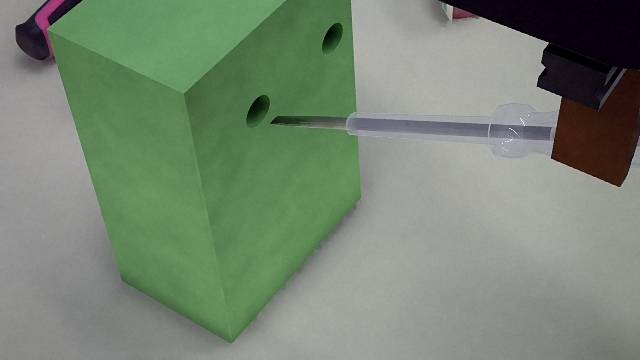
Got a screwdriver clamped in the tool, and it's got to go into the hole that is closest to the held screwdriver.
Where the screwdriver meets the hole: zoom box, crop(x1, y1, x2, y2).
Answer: crop(210, 70, 380, 240)
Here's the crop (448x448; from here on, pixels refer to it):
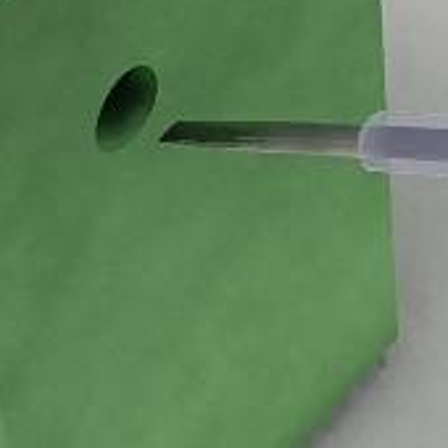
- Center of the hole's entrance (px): (126, 110)
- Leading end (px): (168, 131)
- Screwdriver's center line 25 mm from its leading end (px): (396, 142)
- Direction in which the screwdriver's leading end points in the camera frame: [-0.78, -0.07, 0.63]
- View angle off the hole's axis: 60.5°
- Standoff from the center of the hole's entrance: 0.48 cm
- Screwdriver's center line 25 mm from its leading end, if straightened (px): (406, 241)
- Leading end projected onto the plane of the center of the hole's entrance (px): (125, 111)
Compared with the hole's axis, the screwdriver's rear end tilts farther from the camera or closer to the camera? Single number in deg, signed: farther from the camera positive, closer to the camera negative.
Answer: -14.8
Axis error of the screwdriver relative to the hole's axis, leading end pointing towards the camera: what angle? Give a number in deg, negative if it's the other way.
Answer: -14.8
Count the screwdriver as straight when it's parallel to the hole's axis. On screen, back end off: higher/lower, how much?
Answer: Higher, 16.4°
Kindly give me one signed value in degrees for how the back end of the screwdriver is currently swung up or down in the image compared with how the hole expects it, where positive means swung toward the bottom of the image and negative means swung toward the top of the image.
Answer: -16.4°
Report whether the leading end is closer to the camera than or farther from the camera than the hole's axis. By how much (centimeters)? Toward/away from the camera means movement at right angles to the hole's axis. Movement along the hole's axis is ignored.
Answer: Closer, 0.01 cm
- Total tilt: 21.9°
